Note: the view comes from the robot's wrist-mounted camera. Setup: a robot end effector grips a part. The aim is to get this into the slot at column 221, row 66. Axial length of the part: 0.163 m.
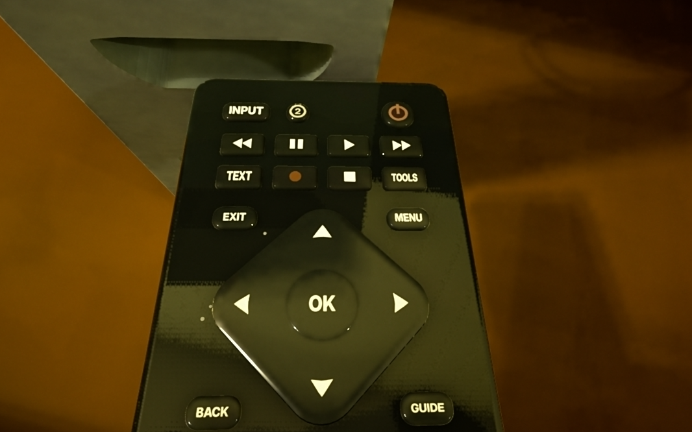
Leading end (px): [322, 107]
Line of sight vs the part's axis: 49°
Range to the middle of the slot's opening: 12.7 cm
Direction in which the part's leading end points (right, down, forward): [-0.02, -0.86, 0.51]
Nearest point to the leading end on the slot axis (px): [217, 115]
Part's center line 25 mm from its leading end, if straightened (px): [322, 208]
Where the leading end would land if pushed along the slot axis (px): [322, 57]

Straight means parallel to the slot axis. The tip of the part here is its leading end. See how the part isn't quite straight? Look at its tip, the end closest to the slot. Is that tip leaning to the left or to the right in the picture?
Right

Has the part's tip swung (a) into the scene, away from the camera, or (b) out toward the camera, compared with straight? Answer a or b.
a

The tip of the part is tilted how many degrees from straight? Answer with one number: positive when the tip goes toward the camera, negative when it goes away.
-12°

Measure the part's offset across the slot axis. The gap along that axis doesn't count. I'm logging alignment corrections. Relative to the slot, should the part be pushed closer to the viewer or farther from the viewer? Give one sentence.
It should be pushed farther from the viewer.

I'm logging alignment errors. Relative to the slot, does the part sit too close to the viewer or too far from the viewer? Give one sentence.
It sits too close to the viewer.
